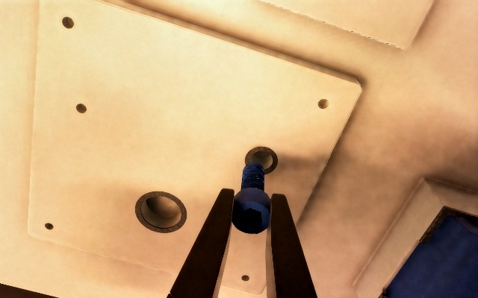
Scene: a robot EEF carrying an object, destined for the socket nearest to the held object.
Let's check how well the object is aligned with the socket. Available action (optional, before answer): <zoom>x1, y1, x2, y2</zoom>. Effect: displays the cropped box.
<zoom>200, 130, 300, 230</zoom>
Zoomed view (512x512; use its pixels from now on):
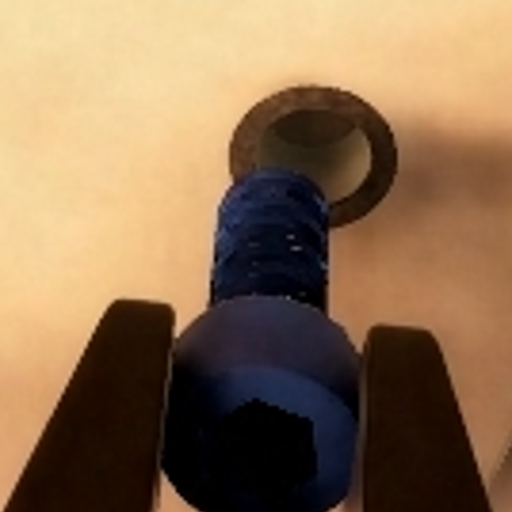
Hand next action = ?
Move the object 3 mm to the right and 2 mm toward the viewer. Then guide it straight in.
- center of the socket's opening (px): x=312, y=160
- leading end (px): x=273, y=215
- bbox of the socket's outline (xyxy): [253, 108, 371, 209]
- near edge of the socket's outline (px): x=313, y=108
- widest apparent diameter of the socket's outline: 118 px
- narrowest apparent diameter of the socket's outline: 101 px
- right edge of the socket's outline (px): x=371, y=160
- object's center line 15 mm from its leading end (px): x=268, y=333
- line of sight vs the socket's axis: 30°
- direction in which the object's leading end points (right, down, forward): [0.06, -0.47, 0.88]
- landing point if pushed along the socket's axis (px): x=274, y=180
